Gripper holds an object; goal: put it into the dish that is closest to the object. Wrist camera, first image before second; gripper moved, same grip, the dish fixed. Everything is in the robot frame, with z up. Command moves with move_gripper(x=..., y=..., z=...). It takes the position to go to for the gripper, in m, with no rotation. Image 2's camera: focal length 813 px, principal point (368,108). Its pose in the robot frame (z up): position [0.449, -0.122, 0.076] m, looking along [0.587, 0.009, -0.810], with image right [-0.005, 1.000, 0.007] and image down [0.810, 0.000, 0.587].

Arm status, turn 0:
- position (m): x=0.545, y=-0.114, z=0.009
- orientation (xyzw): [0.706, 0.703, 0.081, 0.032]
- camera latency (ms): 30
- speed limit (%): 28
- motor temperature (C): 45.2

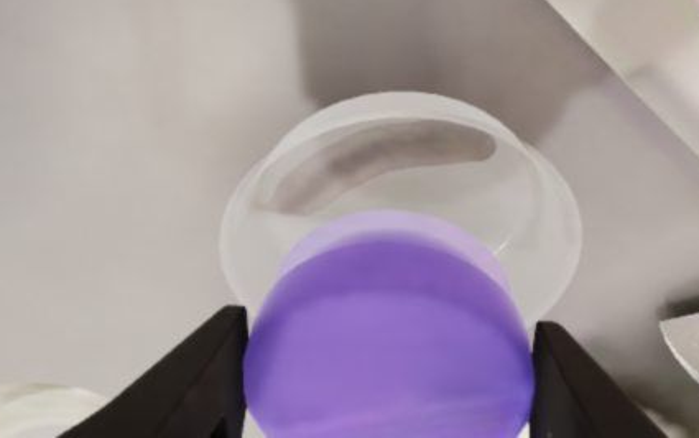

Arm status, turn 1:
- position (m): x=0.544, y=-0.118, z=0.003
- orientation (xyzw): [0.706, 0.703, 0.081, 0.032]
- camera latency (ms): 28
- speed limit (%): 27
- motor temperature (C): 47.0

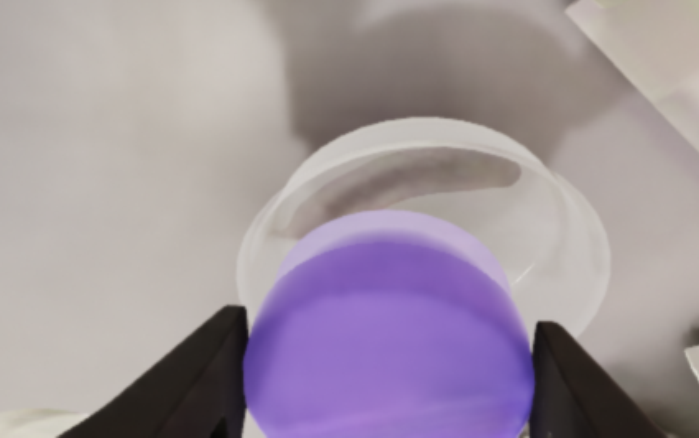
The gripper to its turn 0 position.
move_gripper(x=0.545, y=-0.114, z=0.009)
